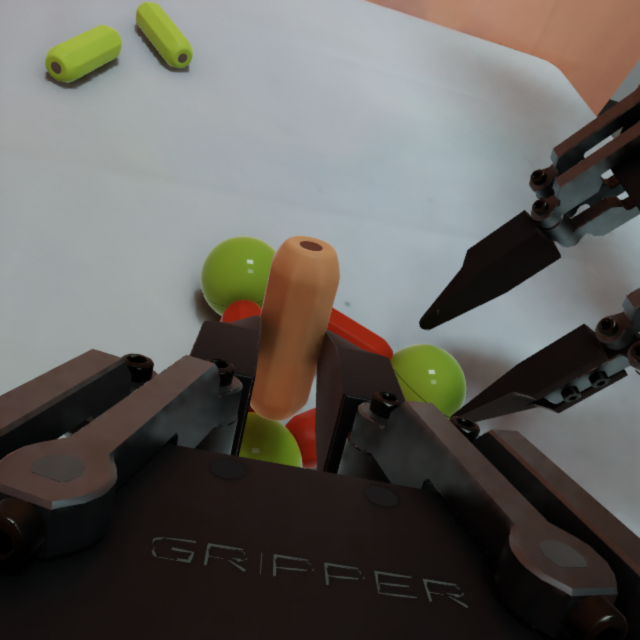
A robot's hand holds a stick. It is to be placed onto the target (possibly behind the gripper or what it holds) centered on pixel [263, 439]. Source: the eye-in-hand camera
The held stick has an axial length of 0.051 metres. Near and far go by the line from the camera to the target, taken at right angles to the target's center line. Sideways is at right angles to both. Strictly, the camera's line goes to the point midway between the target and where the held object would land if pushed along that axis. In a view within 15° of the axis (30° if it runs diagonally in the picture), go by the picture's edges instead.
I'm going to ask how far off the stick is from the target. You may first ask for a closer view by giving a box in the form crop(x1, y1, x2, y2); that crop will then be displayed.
crop(120, 200, 470, 550)
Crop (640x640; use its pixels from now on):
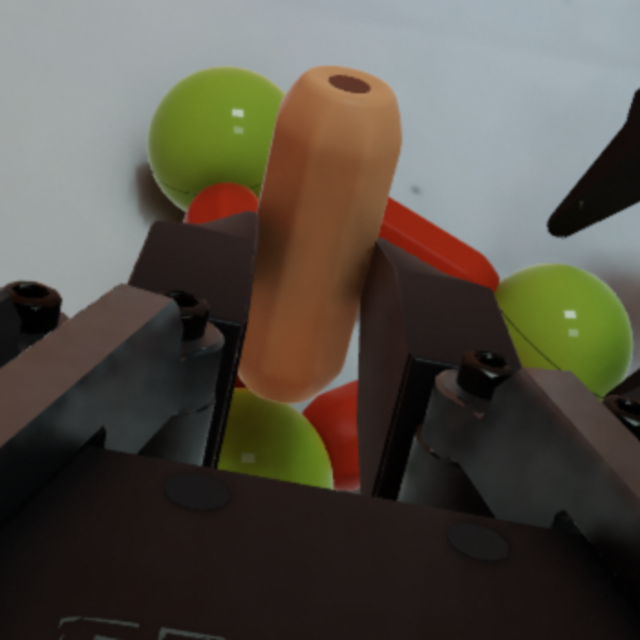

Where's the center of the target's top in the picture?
(262, 438)

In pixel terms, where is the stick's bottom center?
(279, 380)

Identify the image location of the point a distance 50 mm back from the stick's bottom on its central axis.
(348, 87)

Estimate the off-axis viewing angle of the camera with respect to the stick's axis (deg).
55°

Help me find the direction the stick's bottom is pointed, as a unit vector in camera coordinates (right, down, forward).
[-0.22, 0.87, 0.44]

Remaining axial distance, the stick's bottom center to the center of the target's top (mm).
14 mm

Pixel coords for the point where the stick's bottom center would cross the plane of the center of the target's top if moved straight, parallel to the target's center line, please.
(255, 425)

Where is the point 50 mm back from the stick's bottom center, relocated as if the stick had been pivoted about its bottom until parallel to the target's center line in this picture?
(398, 167)

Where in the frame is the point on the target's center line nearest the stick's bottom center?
(288, 393)

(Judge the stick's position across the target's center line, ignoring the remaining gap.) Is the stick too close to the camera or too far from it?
Too far

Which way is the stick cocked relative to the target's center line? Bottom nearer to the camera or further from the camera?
nearer

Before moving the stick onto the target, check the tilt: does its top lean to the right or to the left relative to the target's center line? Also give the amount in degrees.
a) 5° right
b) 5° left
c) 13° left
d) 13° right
c

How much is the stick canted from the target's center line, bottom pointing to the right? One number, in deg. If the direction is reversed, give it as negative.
13

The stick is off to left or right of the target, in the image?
Left
